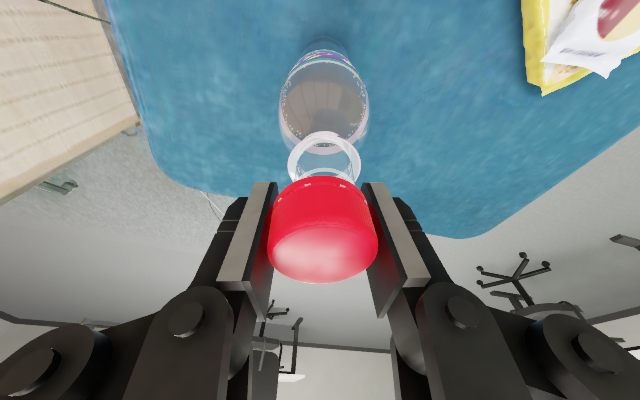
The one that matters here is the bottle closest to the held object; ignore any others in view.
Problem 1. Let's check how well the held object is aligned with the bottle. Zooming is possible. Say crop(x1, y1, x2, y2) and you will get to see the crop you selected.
crop(230, 90, 450, 310)
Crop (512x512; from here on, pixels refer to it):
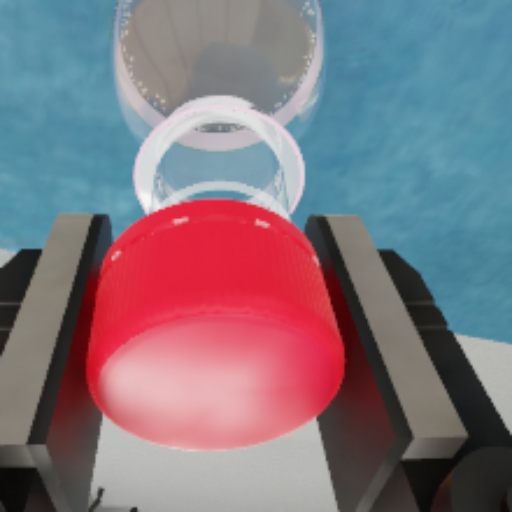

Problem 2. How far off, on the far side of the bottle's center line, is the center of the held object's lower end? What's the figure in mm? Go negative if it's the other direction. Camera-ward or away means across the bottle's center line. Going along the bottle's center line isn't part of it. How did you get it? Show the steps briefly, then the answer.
Leading end at (210, 289), bottle at (219, 241)
Gap along the axis ≈ 14.5 mm
Pushed straight on, it lands at (211, 223)
Its miss has a component of 18.7 px nearer to the camera
Scale that way ≈ 4.55 px/mm
Offset = 18.7 / 4.55 = 4.1 mm
Answer: -4.1

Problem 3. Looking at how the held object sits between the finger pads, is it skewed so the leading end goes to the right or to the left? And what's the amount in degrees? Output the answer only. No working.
Left, 1°

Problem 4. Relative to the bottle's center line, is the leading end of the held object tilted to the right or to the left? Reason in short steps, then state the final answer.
Leading end at (210, 289)
10 mm back along its center line: (214, 345)
If it were straight, that would be at (209, 348)
The difference has a component of 4.7 px to the right
At about 7.99 px/mm, that's 4.7 / 7.99 = 0.6 mm
Its rear end leans asin(0.6 / 10) = 3° that way, so its leading end points to the left
Answer: Left
